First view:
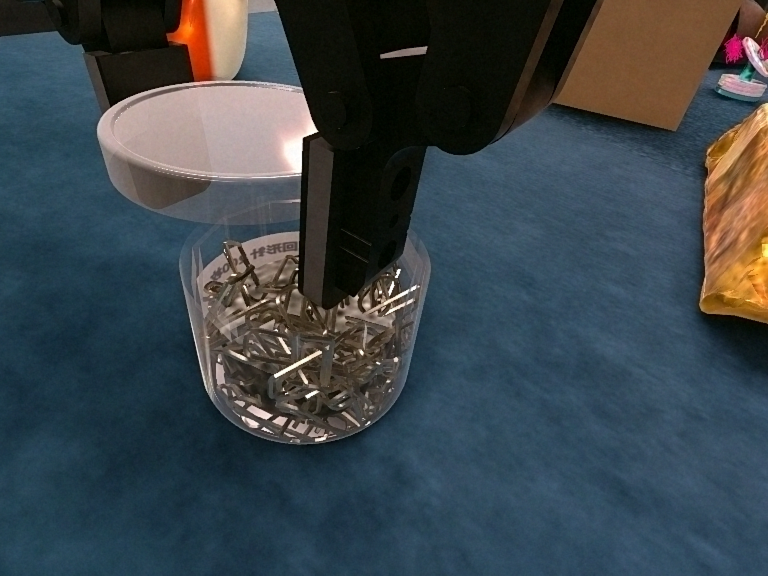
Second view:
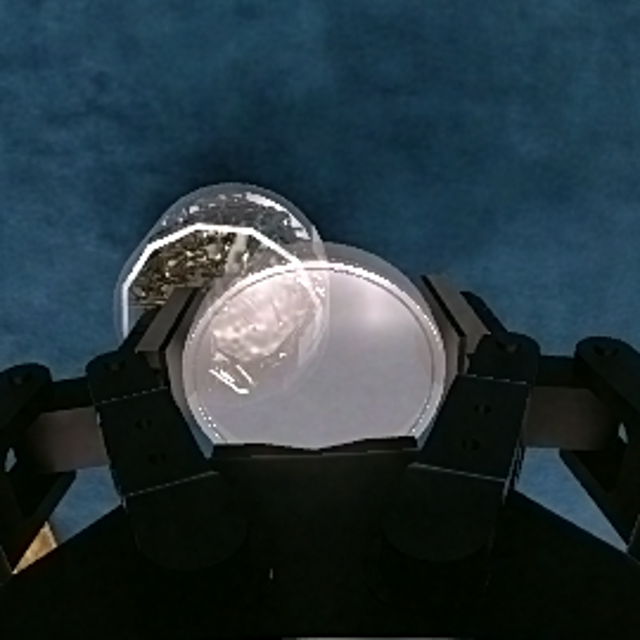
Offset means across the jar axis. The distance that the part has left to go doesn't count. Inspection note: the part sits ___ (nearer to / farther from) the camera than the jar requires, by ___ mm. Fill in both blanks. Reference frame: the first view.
Farther from, 20 mm

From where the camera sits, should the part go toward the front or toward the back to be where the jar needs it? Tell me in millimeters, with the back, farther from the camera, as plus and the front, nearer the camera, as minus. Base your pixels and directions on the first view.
-20 mm

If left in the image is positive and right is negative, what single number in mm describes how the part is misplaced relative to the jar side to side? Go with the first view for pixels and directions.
+13 mm
